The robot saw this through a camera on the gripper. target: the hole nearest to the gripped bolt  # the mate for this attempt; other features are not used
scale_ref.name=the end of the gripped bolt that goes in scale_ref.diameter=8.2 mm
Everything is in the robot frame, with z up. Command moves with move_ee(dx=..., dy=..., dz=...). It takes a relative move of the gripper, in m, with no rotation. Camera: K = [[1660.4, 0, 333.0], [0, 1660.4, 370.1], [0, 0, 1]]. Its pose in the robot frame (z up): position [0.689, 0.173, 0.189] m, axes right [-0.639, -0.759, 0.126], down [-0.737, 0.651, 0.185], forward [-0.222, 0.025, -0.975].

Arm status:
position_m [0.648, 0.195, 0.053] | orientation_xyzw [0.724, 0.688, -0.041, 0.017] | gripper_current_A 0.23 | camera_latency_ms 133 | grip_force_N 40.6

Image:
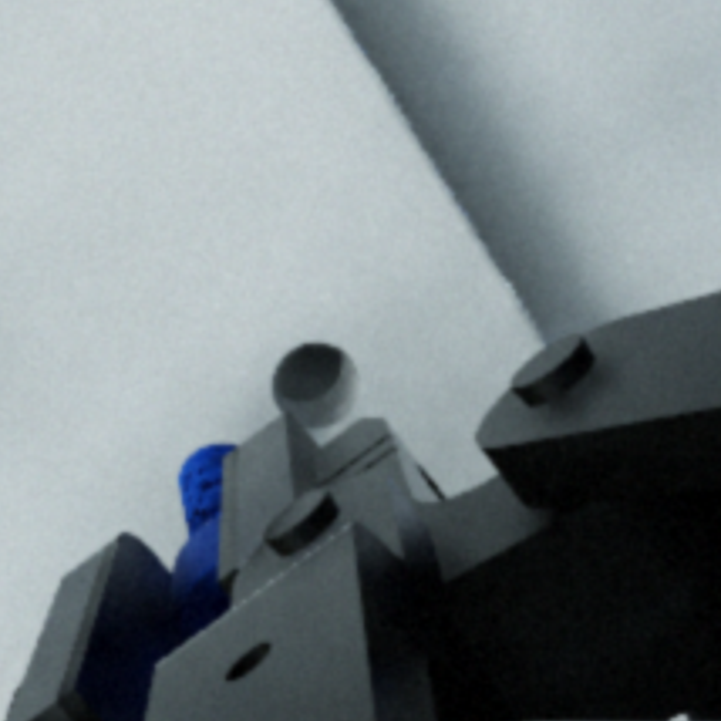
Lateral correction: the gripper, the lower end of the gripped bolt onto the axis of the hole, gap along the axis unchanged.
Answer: move_ee(dx=-0.001, dy=-0.013, dz=0.000)
